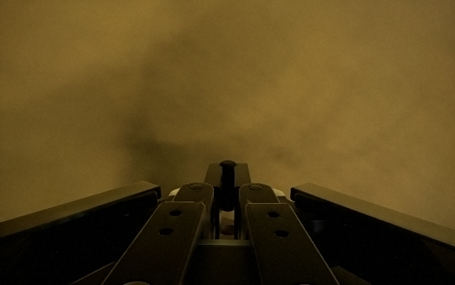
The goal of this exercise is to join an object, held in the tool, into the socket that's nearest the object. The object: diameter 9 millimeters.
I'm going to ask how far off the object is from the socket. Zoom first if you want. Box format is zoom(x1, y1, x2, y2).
zoom(160, 140, 290, 270)
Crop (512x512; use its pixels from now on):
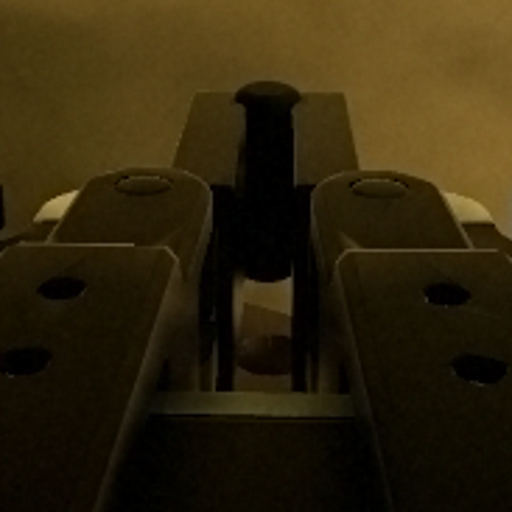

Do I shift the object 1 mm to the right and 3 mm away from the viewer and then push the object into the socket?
Not yet. That move goes the wrong way. Move the object 1 mm to the right and 3 mm toward the viewer. Then slide it straight in.
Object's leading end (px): [266, 271]
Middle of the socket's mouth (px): [270, 354]
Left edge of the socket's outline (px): [231, 354]
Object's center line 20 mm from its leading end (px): [267, 123]
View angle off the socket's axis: 59 deg
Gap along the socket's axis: 10 mm
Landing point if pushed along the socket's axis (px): [266, 340]
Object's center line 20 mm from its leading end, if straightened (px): [266, 123]
